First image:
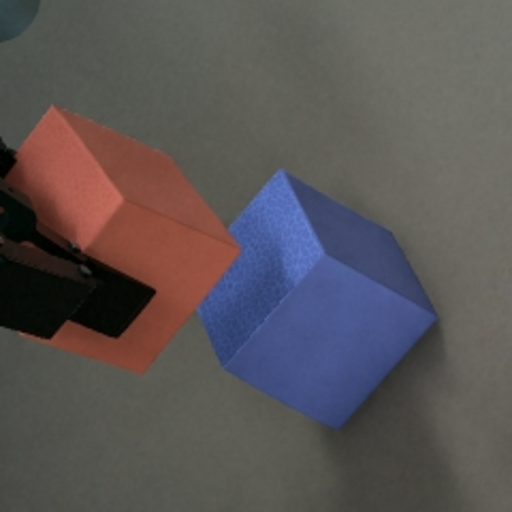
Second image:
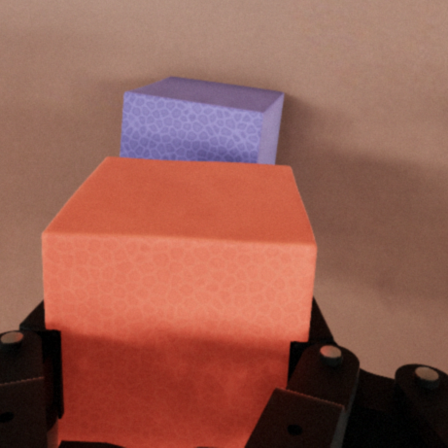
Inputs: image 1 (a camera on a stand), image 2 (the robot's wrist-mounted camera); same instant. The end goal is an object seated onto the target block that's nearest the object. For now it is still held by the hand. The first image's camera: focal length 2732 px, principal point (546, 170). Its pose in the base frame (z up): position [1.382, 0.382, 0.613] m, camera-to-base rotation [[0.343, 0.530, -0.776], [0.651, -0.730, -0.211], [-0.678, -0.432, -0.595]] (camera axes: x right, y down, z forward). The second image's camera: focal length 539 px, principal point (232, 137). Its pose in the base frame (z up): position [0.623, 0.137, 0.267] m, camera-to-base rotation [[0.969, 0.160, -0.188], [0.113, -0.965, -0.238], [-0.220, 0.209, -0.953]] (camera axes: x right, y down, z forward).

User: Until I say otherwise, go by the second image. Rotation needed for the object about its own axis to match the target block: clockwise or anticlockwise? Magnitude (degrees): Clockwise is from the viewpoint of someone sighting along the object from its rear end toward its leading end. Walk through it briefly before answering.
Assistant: Across its leading end, its midline runs from (105, 241) to (284, 250)
Matched to the target block, that would run from (106, 236) to (284, 255)
So it's rolled about 4° anticlockwise
=> Clockwise, 4 deg
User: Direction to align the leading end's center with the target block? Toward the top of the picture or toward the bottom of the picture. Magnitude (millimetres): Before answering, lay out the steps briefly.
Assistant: Leading end at (195, 246), target block at (184, 172)
Gap along the axis ≈ 43.7 mm
Pushed straight on, it lands at (225, 203)
Its miss has a component of 28.8 px toward the bottom of the picture
Scale that way ≈ 2.3 px/mm
Offset = 28.8 / 2.3 = 12.5 mm
=> Up, 12.5 mm
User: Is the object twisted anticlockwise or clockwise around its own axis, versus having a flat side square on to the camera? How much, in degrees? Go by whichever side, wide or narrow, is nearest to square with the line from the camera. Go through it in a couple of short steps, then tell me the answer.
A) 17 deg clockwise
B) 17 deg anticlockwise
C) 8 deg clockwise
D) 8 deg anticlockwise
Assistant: Across its leading end, its midline runs from (105, 241) to (284, 250)
Square to the camera, that would run from (106, 230) to (283, 261)
So it's rolled about 8° anticlockwise
=> D
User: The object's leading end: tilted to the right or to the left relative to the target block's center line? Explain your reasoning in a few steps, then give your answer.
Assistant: Leading end at (195, 246)
50 mm back along its center line: (178, 334)
If it were straight, that would be at (138, 326)
The difference has a component of 39.2 px to the right
At about 3.83 px/mm, that's 39.2 / 3.83 = 10.2 mm
Its rear end leans asin(10.2 / 50) = 12° that way, so its leading end points to the left
=> Left
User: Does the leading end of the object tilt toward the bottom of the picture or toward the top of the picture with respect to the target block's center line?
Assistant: Up
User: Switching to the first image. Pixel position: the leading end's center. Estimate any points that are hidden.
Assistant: (157, 266)
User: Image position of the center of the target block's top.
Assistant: (250, 266)
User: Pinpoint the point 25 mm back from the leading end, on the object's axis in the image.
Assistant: (107, 246)
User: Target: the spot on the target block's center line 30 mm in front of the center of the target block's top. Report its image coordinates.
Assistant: (190, 232)
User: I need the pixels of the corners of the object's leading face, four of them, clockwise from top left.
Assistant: (171, 155), (244, 250), (142, 380), (74, 280)
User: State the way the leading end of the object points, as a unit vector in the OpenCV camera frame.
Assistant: [0.60, 0.31, 0.74]
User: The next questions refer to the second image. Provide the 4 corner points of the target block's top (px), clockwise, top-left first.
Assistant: (122, 90), (264, 112), (246, 252), (113, 225)
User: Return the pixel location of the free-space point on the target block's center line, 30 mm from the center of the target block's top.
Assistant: (159, 194)
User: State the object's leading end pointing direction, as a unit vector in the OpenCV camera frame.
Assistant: [0.02, -0.24, 0.97]
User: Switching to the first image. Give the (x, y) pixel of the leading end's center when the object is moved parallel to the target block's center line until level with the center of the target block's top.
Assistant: (246, 314)
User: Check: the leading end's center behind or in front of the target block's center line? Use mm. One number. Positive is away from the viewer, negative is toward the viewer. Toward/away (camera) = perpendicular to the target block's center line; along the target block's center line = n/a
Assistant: -13.6
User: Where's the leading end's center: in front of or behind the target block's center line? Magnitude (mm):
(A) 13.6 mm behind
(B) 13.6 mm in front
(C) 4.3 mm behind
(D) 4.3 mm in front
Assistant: B
